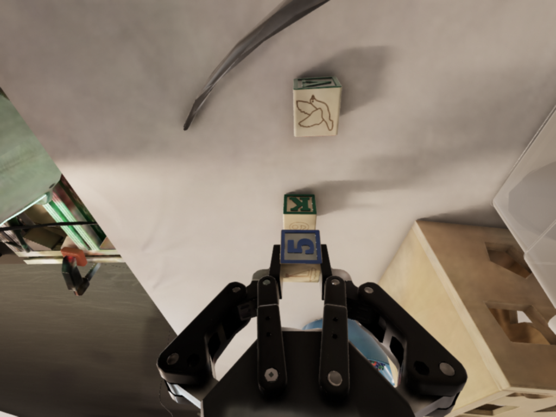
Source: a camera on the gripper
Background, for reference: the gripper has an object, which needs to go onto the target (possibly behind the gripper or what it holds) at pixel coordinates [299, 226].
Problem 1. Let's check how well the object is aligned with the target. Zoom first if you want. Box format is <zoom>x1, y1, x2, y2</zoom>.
<zoom>250, 180, 370, 300</zoom>
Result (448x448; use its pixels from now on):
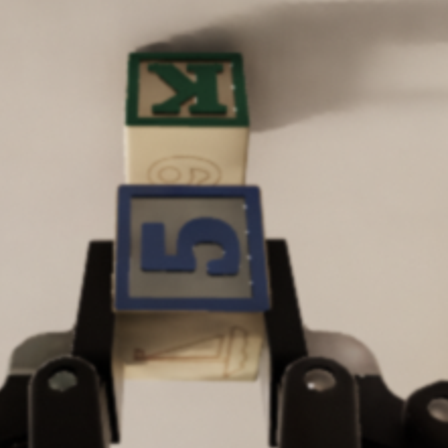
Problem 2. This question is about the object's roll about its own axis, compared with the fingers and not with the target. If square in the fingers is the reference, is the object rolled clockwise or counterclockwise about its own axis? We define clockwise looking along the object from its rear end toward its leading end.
clockwise
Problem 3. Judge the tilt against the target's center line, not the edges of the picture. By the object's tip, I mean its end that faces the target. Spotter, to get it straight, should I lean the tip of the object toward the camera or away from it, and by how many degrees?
Away from the camera, 10°
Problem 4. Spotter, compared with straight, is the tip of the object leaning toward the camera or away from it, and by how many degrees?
Toward the camera, 10°
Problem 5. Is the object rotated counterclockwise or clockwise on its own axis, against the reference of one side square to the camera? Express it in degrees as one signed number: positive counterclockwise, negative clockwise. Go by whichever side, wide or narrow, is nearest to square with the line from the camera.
-2
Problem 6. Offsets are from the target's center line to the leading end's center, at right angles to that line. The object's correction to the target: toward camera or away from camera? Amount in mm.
Away from camera, 7 mm.
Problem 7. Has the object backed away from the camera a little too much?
No
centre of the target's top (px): (185, 173)
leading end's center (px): (186, 224)
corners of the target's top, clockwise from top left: (123, 125), (251, 126), (243, 218), (125, 217)
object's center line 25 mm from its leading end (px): (189, 329)
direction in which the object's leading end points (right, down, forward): [0.04, -0.76, 0.65]
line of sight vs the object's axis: 57 degrees
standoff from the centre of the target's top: 23 mm
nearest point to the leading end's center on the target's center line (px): (187, 246)
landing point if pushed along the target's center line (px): (184, 152)
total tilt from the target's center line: 10 degrees
